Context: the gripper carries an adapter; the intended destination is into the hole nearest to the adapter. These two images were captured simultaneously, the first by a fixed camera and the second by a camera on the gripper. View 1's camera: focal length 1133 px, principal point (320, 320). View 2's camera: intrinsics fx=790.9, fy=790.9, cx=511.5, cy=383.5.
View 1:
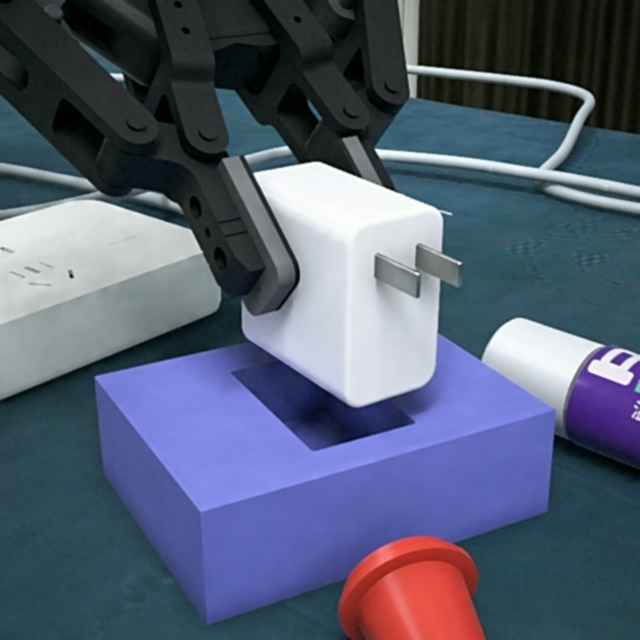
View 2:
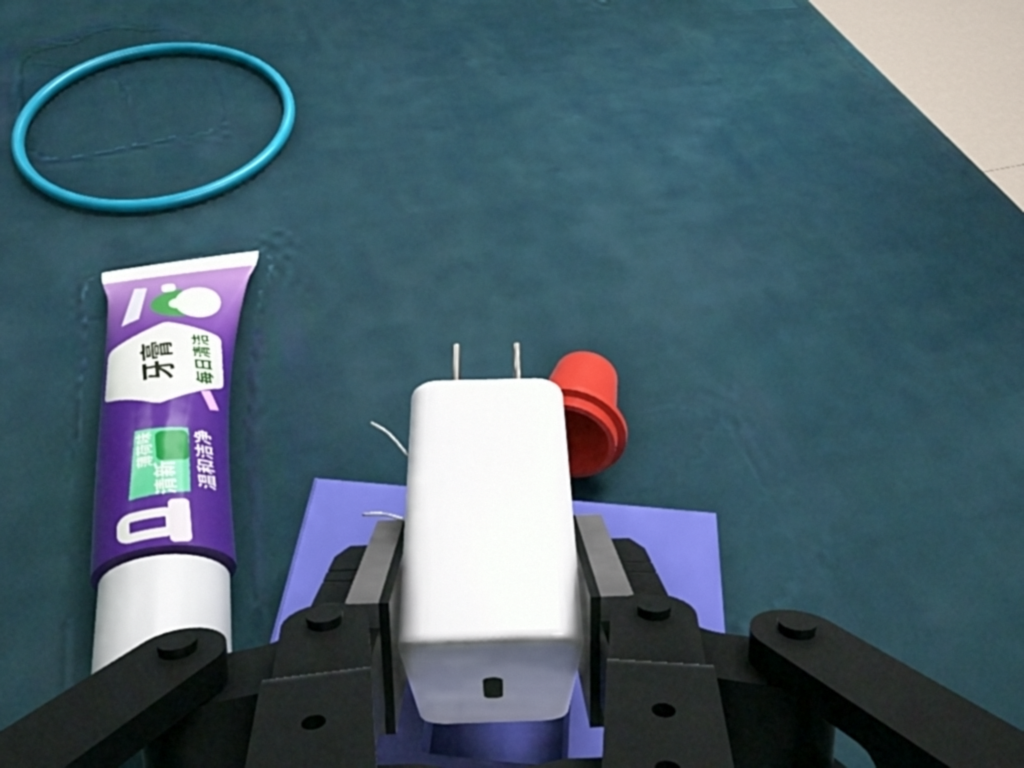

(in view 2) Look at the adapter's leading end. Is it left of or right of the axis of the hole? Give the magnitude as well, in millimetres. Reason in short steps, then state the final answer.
Leading end at (492, 603), hole at (504, 637)
Gap along the axis ≈ 11.0 mm
Pushed straight in, it lands at (492, 620)
Its miss has a component of 12.8 px left
Scale that way ≈ 4.32 px/mm
Offset = 12.8 / 4.32 = 3.0 mm
=> left, 3.0 mm
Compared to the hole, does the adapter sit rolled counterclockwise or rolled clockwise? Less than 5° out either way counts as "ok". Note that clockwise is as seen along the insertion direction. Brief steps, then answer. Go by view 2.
Across its leading end, its midline runs from (433, 604) to (551, 601)
Matched to the hole, that would run from (434, 598) to (551, 608)
So it's rolled about 7° counterclockwise
=> counterclockwise
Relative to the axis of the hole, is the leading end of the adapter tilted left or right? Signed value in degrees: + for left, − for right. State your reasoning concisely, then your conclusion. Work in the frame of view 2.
Leading end at (492, 603)
30 mm back along its center line: (490, 543)
If it were straight, that would be at (492, 544)
The difference has a component of 2.4 px left
At about 5.23 px/mm, that's 2.4 / 5.23 = 0.5 mm
Its rear end leans asin(0.5 / 30) = 1° that way, so its leading end points right
=> -1
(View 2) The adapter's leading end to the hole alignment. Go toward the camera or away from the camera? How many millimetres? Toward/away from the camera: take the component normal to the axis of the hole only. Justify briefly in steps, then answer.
View 2: leading end at (492, 603), hole at (504, 637)
View 1: leading end at (335, 363), hole at (318, 396)
Let g be the gap along the axis, d the offset away from view 2's camera, and s the offset to the right in view 2
s ≈ -3.0 mm
In view 2 it looks 7.1 mm out along the axis: 0.32 g + 0.95 d + 0.02 s = 7.1
In view 1 it looks 8.9 mm out along the axis: 0.89 g - 0.39 d - 0.24 s = 8.9
Solving: g = 10.9 mm, d = 3.9 mm
=> toward, 3.9 mm
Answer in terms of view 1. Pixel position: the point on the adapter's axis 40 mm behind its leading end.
(337, 224)
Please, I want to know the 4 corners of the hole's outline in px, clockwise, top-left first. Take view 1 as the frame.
(229, 371), (324, 349), (417, 423), (312, 451)
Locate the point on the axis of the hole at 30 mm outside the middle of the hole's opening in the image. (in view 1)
(318, 296)
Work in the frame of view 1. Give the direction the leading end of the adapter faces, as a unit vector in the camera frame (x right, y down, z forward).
[-0.01, 0.92, 0.40]
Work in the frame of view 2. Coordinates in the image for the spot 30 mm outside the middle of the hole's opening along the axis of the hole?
(506, 586)
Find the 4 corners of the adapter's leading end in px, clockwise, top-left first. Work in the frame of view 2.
(436, 503), (544, 500), (558, 721), (430, 725)
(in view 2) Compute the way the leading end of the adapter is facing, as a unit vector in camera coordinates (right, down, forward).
[-0.01, 0.60, 0.80]
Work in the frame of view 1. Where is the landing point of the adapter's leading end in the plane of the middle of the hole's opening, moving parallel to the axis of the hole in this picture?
(335, 398)
